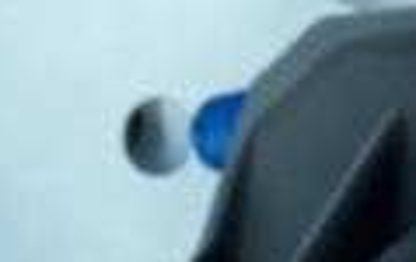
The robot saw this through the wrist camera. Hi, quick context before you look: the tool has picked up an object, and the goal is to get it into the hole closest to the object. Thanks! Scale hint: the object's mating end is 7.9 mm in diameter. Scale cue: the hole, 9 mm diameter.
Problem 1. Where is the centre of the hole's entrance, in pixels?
[160, 136]

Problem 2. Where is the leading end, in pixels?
[220, 133]

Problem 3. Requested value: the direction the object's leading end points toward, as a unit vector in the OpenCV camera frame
[-0.58, 0.14, 0.80]

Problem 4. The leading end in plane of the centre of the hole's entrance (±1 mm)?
no

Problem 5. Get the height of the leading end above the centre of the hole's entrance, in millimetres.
20.3

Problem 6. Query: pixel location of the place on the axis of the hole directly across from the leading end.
[245, 151]

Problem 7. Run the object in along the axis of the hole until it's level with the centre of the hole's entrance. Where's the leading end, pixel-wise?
[136, 119]

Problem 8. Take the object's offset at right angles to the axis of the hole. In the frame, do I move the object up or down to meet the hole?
down

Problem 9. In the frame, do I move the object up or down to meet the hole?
down

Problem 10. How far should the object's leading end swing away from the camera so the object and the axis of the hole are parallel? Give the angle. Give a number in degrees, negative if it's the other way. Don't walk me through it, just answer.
4

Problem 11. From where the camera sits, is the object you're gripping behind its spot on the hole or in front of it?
In front

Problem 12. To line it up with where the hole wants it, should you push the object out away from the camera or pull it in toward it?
Push out

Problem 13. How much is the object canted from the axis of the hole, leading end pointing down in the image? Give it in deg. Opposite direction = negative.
12

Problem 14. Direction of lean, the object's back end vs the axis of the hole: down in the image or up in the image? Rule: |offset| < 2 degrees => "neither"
up
